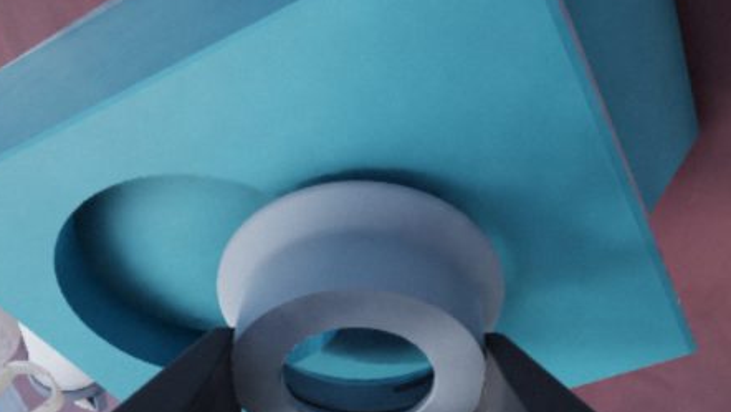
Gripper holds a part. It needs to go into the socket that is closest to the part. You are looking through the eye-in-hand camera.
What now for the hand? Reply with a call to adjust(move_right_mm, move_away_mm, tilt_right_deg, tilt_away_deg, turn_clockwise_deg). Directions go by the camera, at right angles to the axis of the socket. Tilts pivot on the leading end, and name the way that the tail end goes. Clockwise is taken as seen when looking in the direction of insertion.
adjust(-21.3, 6.0, 1, 3, 0)
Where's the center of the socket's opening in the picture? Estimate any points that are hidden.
(204, 288)
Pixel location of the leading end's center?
(361, 294)
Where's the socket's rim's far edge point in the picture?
(201, 375)
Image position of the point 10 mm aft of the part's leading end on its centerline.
(359, 350)
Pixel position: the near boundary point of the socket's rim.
(208, 175)
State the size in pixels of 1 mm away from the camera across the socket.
4.8
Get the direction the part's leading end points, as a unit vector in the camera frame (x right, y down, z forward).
[0.01, -0.65, 0.76]
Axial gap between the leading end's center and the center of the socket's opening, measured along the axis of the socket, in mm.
3.2 mm
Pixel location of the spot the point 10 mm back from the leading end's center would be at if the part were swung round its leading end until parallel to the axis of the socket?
(359, 352)
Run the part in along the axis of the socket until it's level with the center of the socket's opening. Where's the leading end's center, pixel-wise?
(361, 277)
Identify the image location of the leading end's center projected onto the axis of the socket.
(200, 305)
